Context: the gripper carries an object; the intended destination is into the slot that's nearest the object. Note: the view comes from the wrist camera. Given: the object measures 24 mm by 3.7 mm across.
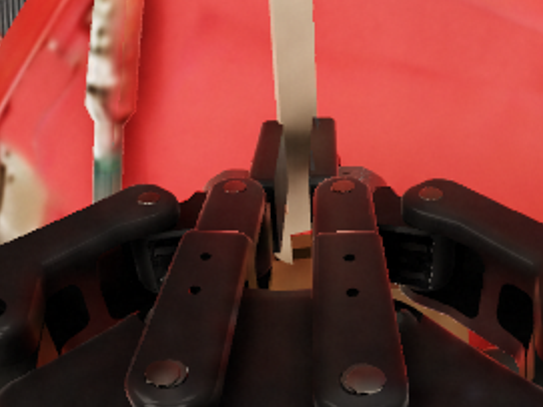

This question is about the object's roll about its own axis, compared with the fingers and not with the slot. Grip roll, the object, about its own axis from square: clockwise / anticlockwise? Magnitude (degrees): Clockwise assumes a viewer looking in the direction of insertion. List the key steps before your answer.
Across its leading end, its midline runs from x=284, y=262 to x=329, y=250
Square in the fingers, that would run from x=283, y=256 to x=330, y=256
So it's rolled about 22° anticlockwise
Answer: anticlockwise, 22°
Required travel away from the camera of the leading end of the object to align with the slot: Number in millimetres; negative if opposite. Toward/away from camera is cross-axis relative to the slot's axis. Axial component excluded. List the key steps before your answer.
Leading end at x=307, y=256, slot at x=310, y=252
Gap along the axis ≈ 1.1 mm
Pushed straight in, it lands at x=307, y=258
Its miss has a component of 5.8 px nearer to the camera
Scale that way ≈ 1.96 px/mm
Offset = 5.8 / 1.96 = 3.0 mm
Answer: 3.0
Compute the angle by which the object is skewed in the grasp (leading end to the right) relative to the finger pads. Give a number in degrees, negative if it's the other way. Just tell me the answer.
0
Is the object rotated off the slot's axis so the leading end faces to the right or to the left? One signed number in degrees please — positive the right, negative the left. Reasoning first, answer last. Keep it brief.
Leading end at x=307, y=256
50 mm back along its center line: x=297, y=127
If it were straight, that would be at x=273, y=132
The difference has a component of 24.5 px to the right
At about 3.47 px/mm, that's 24.5 / 3.47 = 7.1 mm
Its rear end leans asin(7.1 / 50) = 8° that way, so its leading end points to the left
Answer: -8
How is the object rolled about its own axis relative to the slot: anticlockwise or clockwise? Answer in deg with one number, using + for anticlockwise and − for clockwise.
22
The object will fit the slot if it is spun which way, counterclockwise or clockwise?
clockwise
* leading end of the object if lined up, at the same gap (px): x=309, y=250
